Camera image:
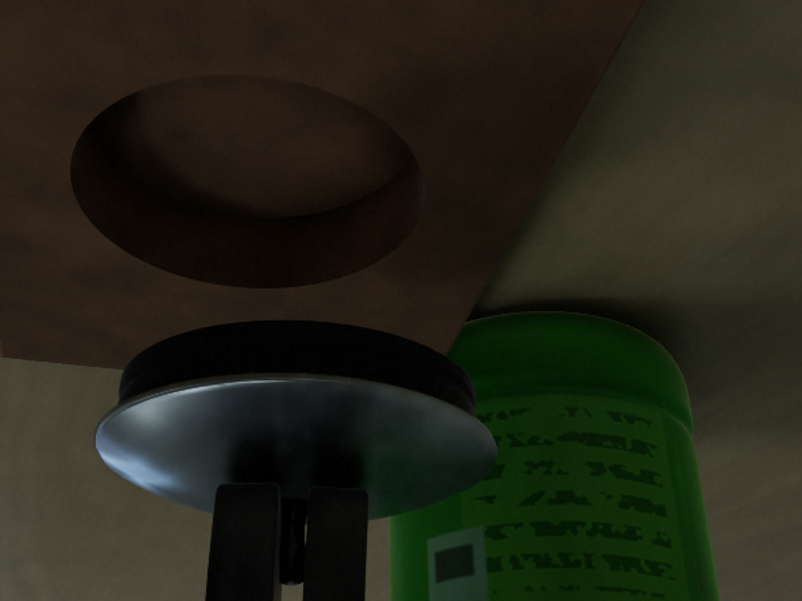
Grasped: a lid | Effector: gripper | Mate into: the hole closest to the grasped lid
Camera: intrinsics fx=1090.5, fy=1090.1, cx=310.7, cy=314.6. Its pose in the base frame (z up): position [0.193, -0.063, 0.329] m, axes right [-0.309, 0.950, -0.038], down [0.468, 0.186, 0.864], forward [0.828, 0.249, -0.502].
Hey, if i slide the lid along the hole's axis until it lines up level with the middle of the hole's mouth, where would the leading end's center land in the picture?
(307, 187)

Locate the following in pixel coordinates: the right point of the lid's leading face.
(472, 406)

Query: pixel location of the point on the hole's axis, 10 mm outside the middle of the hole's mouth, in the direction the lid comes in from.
(243, 252)

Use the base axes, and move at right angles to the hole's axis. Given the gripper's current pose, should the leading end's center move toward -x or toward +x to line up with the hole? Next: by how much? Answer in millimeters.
+x, 5.3 mm

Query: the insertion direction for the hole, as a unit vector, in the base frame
[0.00, 0.00, -1.00]

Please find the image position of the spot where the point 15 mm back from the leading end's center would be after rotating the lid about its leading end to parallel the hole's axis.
(292, 506)

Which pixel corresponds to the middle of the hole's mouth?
(248, 196)

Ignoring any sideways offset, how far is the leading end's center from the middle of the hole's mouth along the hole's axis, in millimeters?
34.1 mm

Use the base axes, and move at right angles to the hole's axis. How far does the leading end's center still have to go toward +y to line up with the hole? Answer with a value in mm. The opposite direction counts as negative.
-7.6

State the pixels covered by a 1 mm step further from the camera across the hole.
4.0

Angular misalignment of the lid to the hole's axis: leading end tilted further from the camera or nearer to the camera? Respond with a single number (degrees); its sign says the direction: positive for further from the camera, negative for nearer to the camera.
-3.4

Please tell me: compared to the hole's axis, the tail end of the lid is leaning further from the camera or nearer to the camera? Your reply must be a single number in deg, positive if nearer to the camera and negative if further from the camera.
-3.4

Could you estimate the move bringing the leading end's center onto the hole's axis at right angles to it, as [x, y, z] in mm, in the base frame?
[5.3, -7.6, 0.0]

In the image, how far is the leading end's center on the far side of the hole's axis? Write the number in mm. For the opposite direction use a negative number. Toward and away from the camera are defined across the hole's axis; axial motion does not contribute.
-3.3

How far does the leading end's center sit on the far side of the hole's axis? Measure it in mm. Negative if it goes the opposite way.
-3.3

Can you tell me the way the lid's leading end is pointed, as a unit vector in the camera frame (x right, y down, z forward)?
[0.03, -0.89, 0.45]

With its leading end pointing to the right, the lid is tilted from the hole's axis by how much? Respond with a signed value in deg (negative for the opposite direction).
-0.6

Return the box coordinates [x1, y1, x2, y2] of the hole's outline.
[70, 74, 424, 288]

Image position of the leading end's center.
(297, 397)

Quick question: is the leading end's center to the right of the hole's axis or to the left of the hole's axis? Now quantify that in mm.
Right, 8.7 mm

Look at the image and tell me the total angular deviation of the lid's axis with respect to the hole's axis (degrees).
3.5 degrees
